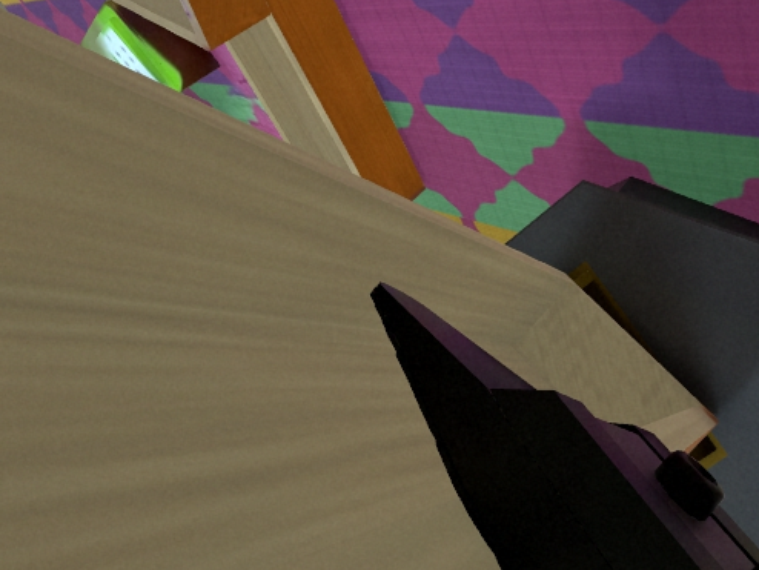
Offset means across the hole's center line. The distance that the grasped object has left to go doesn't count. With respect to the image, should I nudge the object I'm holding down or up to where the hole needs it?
down

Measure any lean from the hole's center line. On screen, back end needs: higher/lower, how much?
Higher, 2°

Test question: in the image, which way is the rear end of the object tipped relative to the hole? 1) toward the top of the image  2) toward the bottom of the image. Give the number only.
2

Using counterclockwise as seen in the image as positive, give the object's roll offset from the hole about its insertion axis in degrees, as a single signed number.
10

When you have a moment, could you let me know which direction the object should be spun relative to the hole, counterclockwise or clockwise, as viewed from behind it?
Clockwise

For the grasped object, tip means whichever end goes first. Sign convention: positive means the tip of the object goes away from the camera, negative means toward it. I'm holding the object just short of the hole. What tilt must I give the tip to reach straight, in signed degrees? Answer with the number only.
-2

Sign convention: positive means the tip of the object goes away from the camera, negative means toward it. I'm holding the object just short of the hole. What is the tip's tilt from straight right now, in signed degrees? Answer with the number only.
2

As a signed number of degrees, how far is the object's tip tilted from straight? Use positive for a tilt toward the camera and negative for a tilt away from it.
-2°
